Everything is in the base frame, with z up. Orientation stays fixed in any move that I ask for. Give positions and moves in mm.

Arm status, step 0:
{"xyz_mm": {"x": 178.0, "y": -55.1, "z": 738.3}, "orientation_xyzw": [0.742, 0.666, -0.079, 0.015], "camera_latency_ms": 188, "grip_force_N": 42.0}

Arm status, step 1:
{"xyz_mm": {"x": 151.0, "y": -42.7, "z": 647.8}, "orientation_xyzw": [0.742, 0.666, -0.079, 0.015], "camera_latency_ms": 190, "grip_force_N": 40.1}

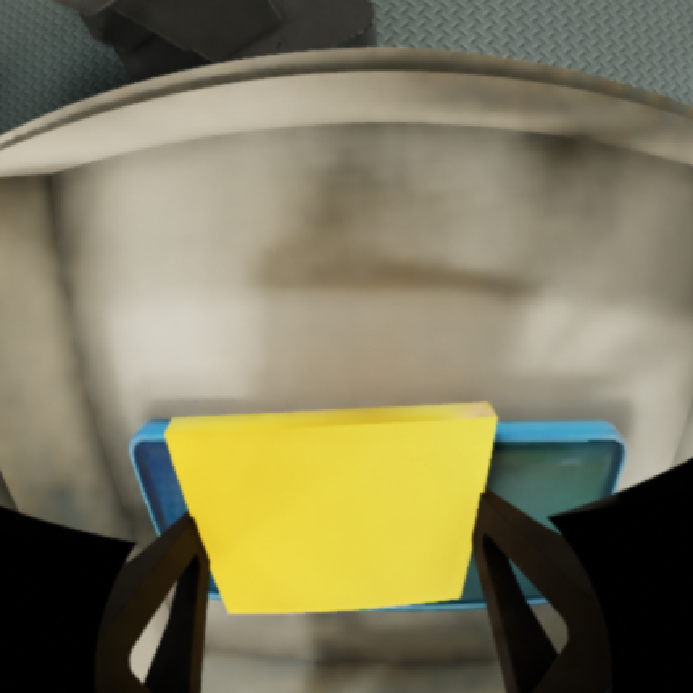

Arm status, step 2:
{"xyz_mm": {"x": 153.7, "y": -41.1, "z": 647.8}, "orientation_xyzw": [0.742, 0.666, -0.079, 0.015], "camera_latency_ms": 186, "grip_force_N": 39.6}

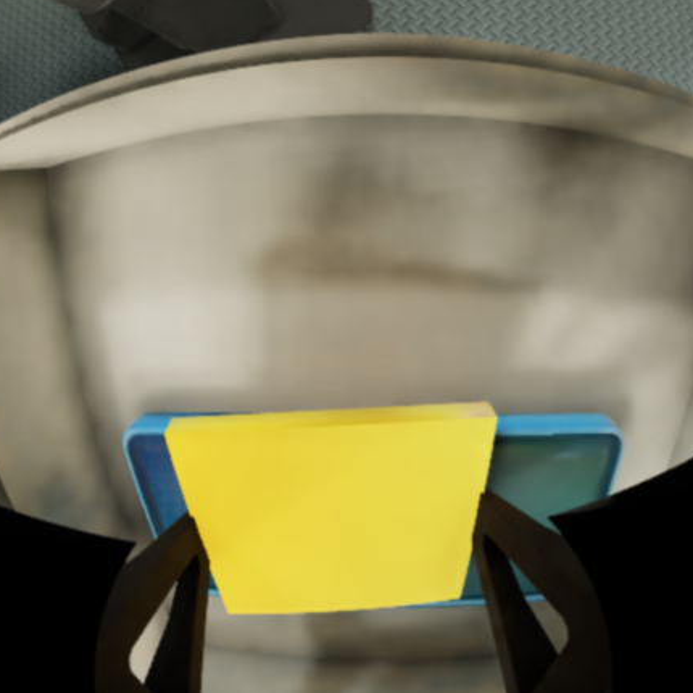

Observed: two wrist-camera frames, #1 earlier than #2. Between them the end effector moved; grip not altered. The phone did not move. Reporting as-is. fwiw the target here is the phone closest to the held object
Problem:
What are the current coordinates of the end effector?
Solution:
{"x": 153.7, "y": -41.1, "z": 647.8}
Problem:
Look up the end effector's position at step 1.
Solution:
{"x": 151.0, "y": -42.7, "z": 647.8}
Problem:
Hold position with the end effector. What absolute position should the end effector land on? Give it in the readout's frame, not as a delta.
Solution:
{"x": 153.7, "y": -41.1, "z": 647.8}
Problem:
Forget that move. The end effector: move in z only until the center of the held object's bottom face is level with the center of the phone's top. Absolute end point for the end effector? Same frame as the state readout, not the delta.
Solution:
{"x": 153.7, "y": -41.1, "z": 635.3}
